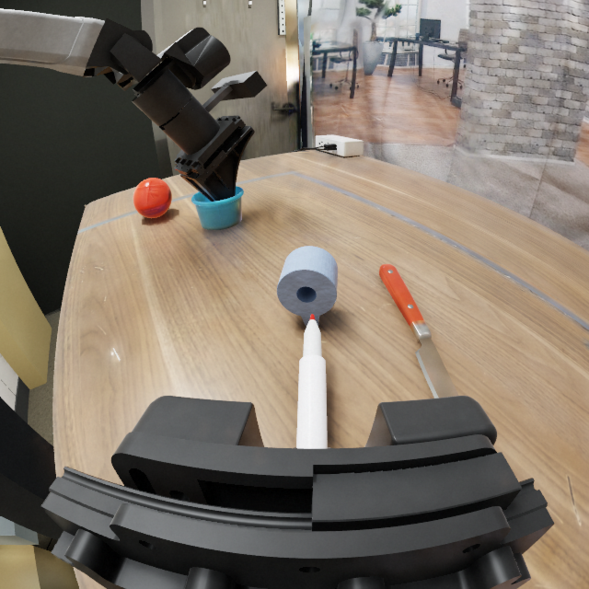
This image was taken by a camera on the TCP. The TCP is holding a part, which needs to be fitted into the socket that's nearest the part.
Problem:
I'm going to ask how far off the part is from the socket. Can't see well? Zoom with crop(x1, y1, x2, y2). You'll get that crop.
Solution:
crop(260, 230, 380, 350)
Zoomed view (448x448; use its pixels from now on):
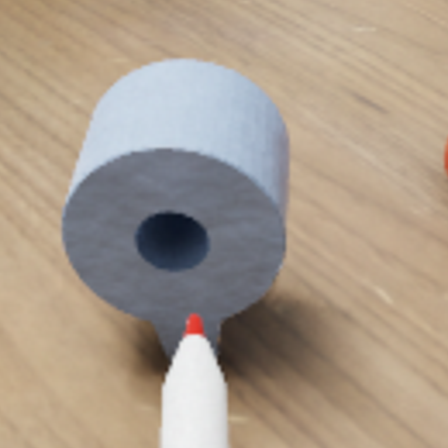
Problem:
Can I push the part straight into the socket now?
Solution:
Not yet. Swing the part's back end 6.5° left and 6.8° towards the camera, pivoting on its leading end. Shift the part 6.3 mm left and 2.3 mm towards the camera. Then guide it straight in.
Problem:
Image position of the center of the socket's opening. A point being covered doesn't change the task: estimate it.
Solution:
(172, 242)
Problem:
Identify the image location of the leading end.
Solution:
(194, 314)
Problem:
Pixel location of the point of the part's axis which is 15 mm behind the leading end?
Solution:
(194, 379)
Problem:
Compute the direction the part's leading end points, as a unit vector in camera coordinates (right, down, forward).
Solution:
[0.04, -0.71, 0.70]
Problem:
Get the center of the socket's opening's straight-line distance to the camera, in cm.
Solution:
21.9 cm
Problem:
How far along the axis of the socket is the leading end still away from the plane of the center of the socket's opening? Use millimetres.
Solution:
17.3 mm
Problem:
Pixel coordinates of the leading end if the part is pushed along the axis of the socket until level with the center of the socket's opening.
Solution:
(202, 256)
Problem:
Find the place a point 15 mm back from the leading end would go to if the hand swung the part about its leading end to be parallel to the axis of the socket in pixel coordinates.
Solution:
(186, 371)
